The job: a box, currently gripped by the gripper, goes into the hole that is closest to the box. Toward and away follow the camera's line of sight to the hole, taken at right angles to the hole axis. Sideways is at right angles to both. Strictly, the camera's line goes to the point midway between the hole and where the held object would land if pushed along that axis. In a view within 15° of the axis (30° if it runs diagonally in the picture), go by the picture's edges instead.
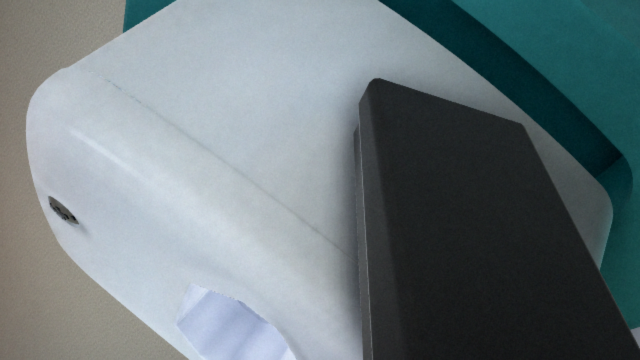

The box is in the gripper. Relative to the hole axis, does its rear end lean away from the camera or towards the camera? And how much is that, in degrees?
away, 4°
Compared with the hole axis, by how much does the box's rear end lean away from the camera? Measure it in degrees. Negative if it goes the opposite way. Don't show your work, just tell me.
+4
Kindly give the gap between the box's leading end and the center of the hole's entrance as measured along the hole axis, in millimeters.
5.4 mm
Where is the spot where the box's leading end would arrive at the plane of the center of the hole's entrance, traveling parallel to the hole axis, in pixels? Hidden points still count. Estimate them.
(389, 135)
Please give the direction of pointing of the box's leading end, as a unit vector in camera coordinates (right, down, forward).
[0.52, -0.65, 0.55]
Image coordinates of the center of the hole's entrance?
(391, 133)
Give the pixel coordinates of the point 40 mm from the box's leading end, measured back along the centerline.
(259, 307)
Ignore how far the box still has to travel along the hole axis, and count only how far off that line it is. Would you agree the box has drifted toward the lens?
No
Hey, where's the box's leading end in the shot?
(377, 150)
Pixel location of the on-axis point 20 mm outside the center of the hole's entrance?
(342, 193)
